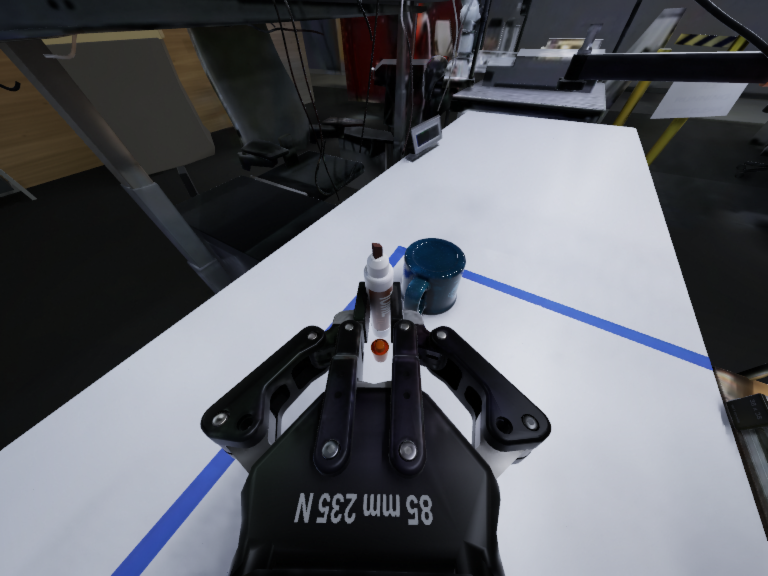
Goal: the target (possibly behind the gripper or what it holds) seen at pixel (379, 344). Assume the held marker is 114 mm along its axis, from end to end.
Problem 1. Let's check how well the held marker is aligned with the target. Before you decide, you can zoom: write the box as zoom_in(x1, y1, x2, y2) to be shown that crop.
zoom_in(340, 270, 440, 370)
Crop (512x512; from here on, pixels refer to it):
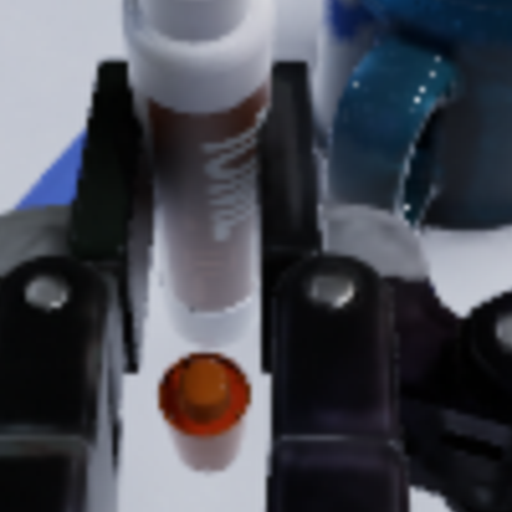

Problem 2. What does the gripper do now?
Tilt the held marker's rear end 10° away from the camera, pivoting on its bottom. Shift the held marker 3 mm left and 1 mm away from the camera. Then push it straight on.
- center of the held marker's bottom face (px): (213, 299)
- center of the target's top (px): (203, 380)
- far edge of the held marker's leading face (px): (209, 253)
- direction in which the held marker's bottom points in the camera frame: [0.01, 0.52, 0.86]
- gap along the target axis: 31 mm
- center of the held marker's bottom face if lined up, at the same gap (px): (196, 298)
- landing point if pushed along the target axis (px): (218, 381)
